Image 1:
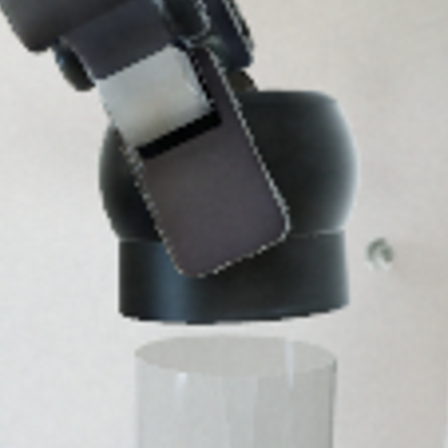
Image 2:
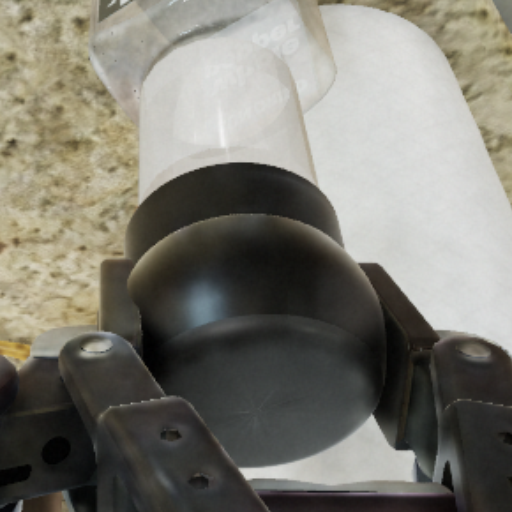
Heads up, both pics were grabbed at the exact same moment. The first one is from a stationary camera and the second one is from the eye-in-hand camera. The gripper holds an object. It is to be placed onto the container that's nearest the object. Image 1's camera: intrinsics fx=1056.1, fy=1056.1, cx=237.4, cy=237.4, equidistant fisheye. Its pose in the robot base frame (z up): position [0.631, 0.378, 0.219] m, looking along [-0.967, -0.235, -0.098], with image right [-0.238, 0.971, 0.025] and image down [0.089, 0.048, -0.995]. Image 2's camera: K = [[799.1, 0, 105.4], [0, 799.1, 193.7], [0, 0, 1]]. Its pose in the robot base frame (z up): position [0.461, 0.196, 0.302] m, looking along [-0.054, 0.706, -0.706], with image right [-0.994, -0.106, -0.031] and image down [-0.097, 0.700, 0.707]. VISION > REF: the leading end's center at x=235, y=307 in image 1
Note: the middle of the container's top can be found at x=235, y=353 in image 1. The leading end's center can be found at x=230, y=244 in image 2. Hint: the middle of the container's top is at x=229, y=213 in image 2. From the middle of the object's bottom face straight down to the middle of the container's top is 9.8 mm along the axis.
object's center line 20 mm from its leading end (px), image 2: x=240, y=313
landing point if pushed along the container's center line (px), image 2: x=226, y=212

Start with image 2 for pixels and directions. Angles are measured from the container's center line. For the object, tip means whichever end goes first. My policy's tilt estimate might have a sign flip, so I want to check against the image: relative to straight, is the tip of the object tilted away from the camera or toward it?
The tip is tilted away from the camera.
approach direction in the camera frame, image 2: [0.03, -0.71, 0.71]

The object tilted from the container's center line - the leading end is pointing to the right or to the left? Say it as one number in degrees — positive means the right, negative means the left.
-1.9

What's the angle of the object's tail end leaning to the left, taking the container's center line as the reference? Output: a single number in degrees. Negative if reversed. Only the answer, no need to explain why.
-1.9
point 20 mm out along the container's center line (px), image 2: x=236, y=281
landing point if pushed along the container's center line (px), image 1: x=233, y=353
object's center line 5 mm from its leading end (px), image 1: x=234, y=283
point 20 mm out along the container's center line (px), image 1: x=237, y=257

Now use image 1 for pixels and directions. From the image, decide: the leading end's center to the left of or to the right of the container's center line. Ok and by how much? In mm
0 mm
